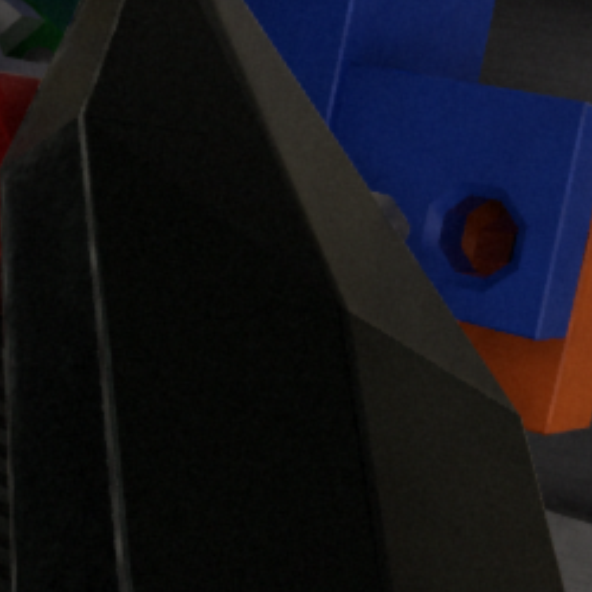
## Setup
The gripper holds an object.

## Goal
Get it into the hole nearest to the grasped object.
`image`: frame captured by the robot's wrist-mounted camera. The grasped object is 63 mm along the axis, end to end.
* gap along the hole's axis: 7 mm
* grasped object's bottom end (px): [397, 228]

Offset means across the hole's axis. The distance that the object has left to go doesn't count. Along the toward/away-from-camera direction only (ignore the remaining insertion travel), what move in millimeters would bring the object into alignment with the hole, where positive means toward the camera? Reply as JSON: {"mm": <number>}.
{"mm": 4}

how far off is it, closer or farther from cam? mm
farther, 4 mm

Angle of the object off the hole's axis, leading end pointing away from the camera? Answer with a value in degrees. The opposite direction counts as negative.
-3
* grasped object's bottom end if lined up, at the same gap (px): [442, 233]
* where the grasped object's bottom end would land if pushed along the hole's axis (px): [430, 232]
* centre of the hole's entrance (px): [473, 236]
